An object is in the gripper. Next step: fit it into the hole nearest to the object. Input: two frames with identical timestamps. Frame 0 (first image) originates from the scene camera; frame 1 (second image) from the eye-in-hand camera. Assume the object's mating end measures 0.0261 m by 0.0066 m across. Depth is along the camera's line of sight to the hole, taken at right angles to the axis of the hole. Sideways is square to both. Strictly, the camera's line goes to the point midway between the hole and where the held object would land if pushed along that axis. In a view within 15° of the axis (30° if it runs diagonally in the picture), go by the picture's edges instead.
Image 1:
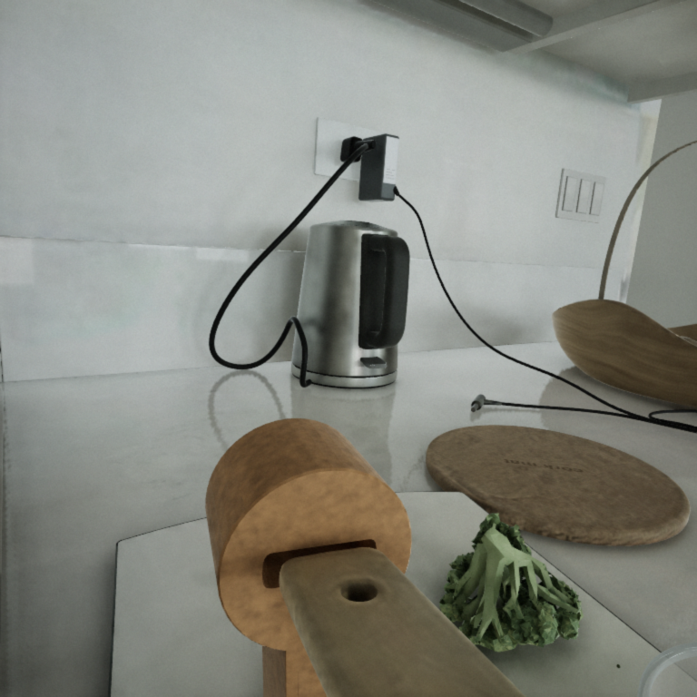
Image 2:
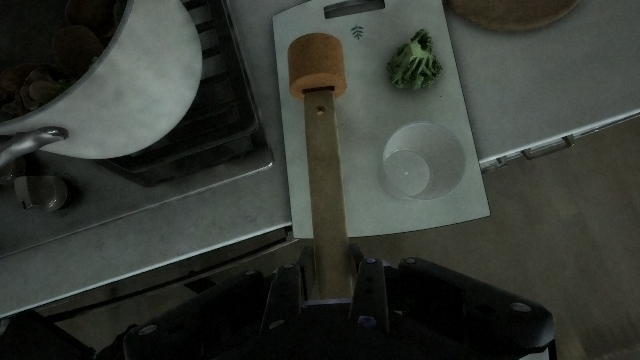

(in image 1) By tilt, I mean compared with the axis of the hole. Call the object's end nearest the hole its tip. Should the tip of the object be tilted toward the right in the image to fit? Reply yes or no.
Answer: yes

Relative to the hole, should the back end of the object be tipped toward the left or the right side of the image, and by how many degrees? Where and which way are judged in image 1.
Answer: Toward the left side, 5 degrees

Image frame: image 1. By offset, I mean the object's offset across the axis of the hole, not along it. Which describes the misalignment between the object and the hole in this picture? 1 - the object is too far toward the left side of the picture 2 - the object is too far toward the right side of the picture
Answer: 2

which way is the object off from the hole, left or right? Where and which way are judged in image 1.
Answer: right

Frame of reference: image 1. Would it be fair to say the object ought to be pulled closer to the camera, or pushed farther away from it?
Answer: pushed

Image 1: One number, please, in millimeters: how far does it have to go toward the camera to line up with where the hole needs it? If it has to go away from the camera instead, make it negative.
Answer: -2 mm

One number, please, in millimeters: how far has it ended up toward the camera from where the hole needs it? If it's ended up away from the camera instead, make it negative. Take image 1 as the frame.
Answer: +2 mm

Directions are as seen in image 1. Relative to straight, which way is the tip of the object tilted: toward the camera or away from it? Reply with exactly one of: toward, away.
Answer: away

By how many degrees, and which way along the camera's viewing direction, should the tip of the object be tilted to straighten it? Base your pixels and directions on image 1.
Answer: 8° toward the camera

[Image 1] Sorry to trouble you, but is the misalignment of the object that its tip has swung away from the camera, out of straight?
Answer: Yes
